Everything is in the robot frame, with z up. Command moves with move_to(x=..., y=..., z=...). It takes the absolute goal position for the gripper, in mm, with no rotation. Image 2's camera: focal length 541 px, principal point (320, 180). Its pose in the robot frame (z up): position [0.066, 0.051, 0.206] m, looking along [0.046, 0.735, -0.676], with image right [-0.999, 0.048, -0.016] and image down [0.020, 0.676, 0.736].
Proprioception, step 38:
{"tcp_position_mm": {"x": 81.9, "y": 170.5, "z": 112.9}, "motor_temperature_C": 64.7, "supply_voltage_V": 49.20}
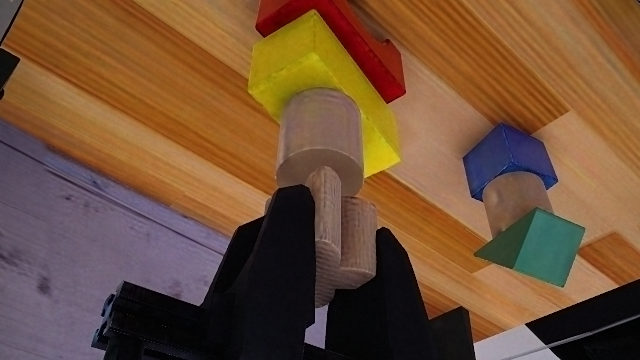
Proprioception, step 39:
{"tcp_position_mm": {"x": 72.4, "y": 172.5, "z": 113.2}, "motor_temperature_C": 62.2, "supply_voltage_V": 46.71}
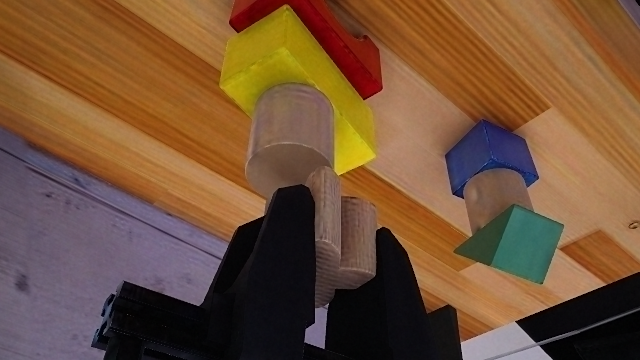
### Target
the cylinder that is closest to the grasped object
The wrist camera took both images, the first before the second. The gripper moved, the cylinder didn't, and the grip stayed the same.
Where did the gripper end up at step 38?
{"x": 81.9, "y": 170.5, "z": 112.9}
